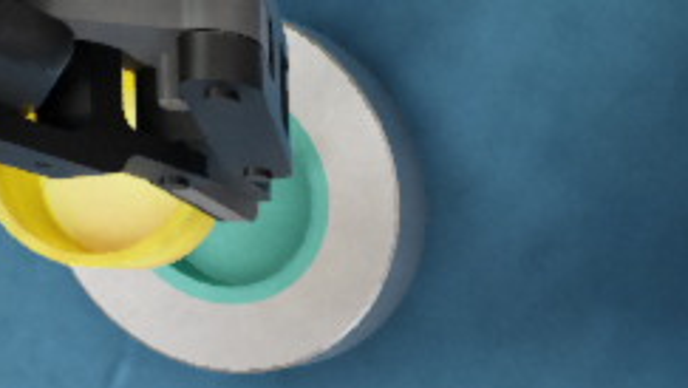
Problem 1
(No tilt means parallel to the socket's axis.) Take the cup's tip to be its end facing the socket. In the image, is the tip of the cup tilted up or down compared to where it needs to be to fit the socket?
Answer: down
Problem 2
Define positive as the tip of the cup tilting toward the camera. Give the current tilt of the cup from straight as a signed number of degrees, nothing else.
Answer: -4
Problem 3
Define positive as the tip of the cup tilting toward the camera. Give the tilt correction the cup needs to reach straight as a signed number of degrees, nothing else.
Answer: 4
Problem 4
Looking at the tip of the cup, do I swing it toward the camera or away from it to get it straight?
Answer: Toward
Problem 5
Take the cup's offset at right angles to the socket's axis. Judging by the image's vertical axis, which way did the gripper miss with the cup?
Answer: Up
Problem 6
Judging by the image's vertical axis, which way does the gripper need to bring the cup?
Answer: Down
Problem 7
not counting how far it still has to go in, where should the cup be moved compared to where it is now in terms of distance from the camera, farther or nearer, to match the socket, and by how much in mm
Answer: nearer, 4 mm
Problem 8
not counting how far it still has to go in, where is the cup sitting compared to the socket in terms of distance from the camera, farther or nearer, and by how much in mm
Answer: farther, 4 mm
